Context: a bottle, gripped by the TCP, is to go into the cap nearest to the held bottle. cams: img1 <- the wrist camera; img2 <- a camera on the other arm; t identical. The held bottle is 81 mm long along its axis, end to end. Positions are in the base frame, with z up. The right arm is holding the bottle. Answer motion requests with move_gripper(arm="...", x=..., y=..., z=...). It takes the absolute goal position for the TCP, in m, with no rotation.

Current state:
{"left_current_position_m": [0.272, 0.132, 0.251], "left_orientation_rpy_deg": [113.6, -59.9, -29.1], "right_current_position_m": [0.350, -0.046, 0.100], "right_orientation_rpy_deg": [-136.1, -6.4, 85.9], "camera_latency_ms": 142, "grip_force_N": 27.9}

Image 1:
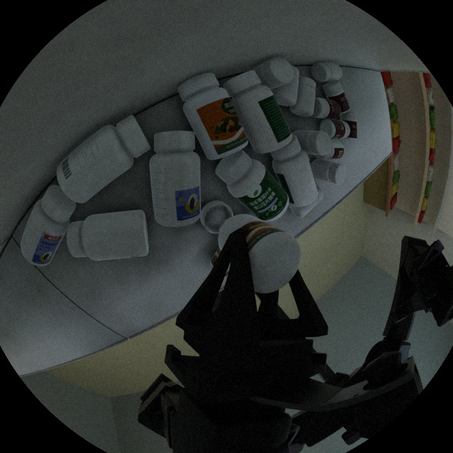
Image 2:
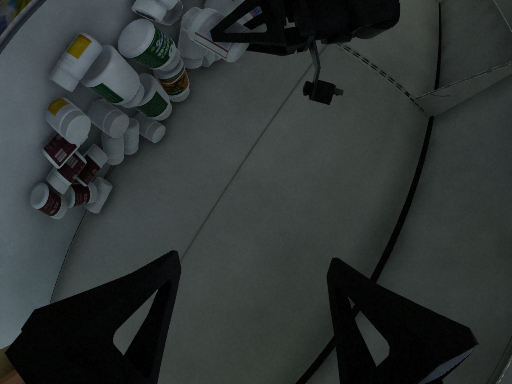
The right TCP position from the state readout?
[0.350, -0.046, 0.100]
